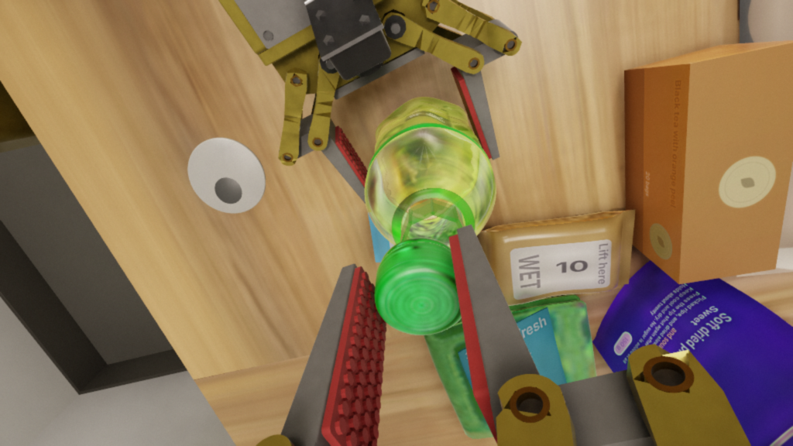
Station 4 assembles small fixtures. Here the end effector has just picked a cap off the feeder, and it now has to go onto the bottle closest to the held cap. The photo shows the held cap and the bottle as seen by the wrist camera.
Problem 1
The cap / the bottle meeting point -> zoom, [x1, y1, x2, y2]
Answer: [330, 160, 510, 340]
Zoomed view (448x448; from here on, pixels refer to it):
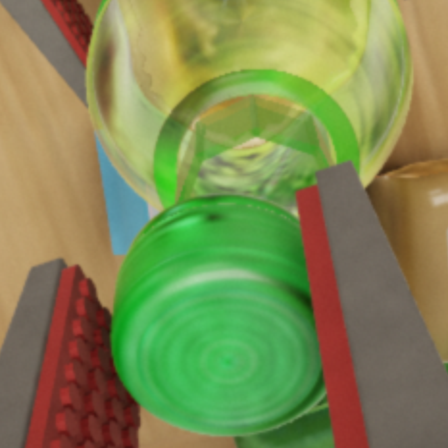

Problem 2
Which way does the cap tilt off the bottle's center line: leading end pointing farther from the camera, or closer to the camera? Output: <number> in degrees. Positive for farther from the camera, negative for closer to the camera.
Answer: -8

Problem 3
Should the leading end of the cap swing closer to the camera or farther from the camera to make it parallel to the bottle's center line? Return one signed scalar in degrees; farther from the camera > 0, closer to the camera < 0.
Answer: +8

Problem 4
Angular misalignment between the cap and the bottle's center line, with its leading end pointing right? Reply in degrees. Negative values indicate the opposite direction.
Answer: -1

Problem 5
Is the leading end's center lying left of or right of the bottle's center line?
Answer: left

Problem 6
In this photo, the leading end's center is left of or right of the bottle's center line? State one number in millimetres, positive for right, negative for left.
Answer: -6

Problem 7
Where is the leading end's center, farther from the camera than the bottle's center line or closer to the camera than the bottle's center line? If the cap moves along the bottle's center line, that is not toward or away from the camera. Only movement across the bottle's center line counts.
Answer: farther

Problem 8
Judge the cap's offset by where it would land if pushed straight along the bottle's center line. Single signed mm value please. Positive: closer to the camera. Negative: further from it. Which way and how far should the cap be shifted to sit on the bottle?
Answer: 7

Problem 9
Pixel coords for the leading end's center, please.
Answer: (224, 276)

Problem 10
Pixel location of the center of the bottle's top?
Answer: (260, 207)

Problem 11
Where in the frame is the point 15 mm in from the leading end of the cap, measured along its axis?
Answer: (228, 350)

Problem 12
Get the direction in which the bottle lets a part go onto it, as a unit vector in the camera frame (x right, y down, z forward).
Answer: [0.05, -0.39, 0.92]

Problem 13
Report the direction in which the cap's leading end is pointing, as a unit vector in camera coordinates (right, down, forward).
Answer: [0.02, -0.51, 0.86]

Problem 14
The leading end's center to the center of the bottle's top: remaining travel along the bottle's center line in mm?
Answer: 7 mm

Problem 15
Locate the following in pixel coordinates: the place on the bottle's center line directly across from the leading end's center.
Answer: (262, 231)

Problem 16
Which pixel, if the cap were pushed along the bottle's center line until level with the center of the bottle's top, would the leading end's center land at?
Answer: (223, 251)

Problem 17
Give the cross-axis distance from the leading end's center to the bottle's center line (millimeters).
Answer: 9 mm
